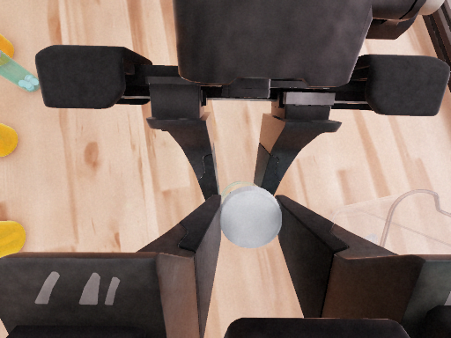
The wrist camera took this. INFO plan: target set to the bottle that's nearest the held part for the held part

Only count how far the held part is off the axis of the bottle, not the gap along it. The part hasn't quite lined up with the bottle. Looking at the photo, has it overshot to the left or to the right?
It has overshot to the right.
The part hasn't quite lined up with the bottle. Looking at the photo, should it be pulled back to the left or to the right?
It should be pulled back to the left.
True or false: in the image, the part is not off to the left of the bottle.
True
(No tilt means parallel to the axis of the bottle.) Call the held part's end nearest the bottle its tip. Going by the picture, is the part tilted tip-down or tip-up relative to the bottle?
tip-up
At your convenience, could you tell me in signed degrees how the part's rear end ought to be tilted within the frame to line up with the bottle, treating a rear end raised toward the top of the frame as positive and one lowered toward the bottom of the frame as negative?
+22°
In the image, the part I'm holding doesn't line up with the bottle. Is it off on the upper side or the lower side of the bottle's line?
lower
